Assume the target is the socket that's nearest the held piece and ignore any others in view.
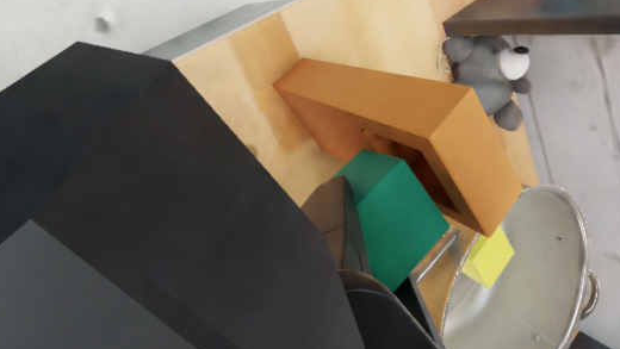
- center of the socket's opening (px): (408, 169)
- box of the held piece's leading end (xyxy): [363, 147, 451, 226]
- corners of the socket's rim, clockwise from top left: (360, 128), (421, 150), (460, 214), (399, 183)
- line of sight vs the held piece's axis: 74°
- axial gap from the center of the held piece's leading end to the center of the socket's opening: 3.0 mm
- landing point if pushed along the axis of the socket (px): (409, 178)
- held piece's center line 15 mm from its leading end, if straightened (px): (376, 217)
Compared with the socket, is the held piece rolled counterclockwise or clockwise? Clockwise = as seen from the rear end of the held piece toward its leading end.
counterclockwise
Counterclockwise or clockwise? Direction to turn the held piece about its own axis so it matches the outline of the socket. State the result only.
clockwise
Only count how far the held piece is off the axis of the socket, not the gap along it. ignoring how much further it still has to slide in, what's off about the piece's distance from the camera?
it's too far
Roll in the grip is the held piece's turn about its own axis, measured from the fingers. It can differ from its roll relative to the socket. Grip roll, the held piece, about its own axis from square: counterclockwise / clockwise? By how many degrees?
counterclockwise, 10°
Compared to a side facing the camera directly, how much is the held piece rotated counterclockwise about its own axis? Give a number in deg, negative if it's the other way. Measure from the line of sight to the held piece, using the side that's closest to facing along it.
-30
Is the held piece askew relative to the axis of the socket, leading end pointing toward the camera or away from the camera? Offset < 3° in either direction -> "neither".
neither
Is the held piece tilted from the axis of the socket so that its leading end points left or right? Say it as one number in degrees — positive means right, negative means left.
+4
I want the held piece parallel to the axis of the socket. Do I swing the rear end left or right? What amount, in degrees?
right, 4°
